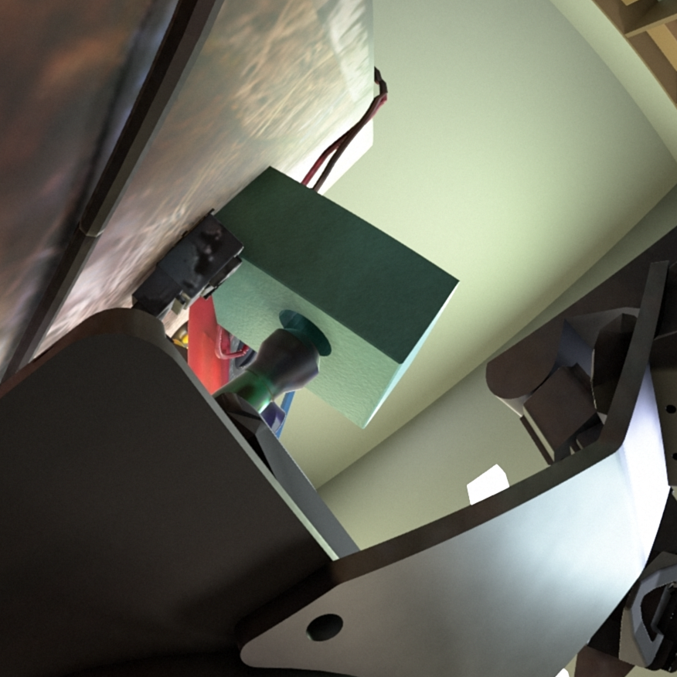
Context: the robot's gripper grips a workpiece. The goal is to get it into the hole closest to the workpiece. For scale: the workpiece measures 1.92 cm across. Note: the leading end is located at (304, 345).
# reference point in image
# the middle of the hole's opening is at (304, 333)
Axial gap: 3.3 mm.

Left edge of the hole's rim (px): (279, 312)
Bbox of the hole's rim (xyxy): [278, 309, 331, 356]
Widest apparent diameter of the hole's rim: 66 px
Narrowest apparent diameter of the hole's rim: 26 px
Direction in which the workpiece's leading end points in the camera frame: [0.73, -0.61, 0.31]
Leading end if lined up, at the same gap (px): (298, 340)
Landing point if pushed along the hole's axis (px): (310, 338)
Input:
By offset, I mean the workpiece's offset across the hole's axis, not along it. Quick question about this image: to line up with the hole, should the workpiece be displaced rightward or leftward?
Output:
It should be displaced leftward.
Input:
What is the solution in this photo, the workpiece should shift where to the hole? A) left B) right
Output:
A
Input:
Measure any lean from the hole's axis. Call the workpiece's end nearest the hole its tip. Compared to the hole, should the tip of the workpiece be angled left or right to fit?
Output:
Left.
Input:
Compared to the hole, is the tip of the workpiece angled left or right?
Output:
Right.
